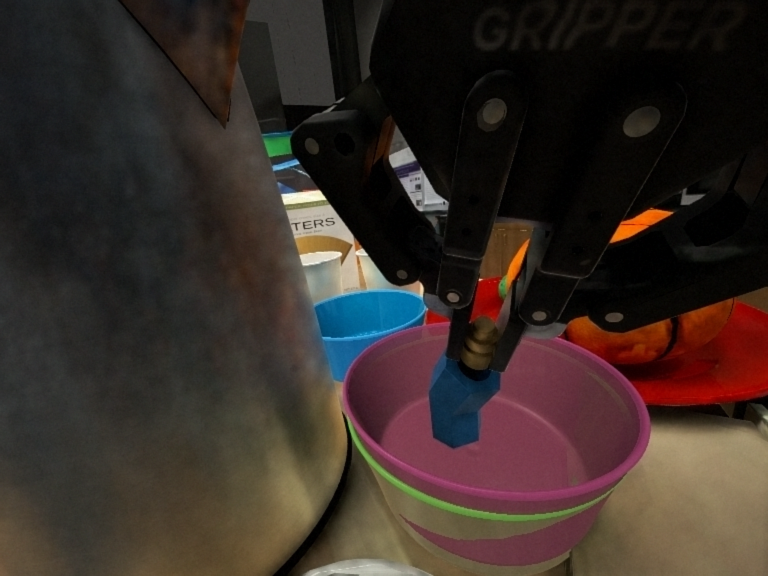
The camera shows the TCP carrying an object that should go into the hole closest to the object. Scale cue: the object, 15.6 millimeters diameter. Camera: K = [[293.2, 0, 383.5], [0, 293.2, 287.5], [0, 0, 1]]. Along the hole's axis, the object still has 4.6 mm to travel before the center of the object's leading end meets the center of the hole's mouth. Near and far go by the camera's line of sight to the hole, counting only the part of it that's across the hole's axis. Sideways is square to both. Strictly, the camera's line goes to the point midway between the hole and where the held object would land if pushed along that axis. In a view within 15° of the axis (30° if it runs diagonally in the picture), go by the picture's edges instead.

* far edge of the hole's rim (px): (481, 353)
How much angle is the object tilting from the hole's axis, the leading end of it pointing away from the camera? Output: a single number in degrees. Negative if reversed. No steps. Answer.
11
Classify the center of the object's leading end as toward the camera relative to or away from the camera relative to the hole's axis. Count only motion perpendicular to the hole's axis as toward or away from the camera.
away
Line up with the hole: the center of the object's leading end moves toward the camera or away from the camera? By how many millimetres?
toward, 1.6 mm
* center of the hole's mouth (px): (473, 364)
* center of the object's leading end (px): (476, 354)
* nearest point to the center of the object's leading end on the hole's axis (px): (477, 359)
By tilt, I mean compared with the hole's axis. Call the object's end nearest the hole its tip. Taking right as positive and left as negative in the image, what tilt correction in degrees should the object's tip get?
-11°
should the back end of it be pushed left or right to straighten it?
right
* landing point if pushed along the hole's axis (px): (472, 360)
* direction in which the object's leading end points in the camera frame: [0.09, 0.69, 0.72]
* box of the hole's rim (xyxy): [456, 348, 490, 381]
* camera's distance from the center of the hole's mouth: 14.8 cm
